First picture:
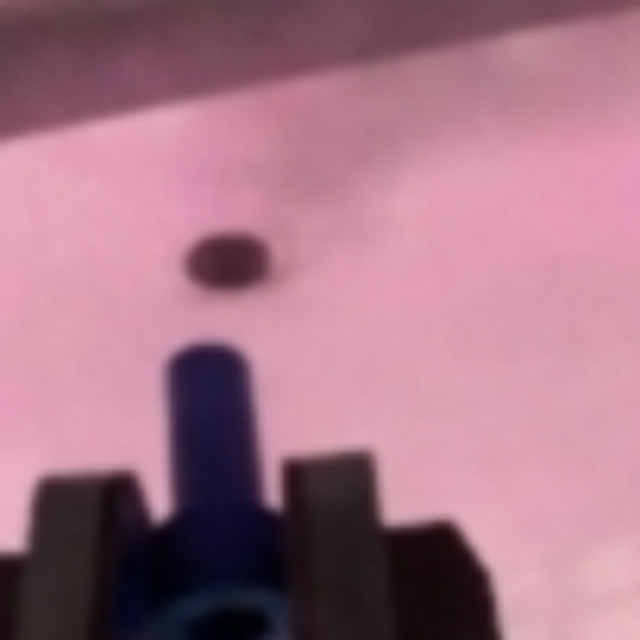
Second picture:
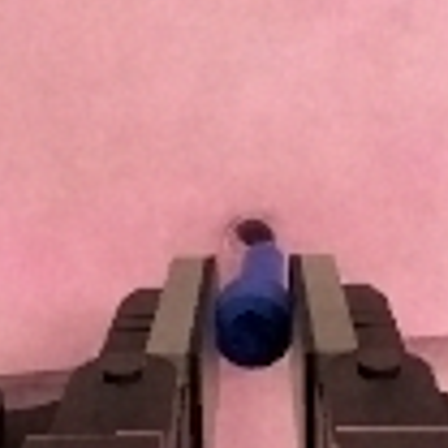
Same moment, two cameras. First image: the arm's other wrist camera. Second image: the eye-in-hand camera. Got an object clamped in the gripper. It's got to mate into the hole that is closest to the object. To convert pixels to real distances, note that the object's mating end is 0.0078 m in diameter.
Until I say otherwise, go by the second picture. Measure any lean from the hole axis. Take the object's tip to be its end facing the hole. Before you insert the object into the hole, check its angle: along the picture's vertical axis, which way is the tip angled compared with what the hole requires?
Up
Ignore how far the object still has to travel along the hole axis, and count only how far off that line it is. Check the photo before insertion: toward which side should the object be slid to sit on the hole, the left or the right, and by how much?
The left, 3 mm
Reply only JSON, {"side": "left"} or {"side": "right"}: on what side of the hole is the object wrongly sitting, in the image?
{"side": "right"}
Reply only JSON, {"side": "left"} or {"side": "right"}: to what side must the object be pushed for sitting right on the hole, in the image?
{"side": "left"}
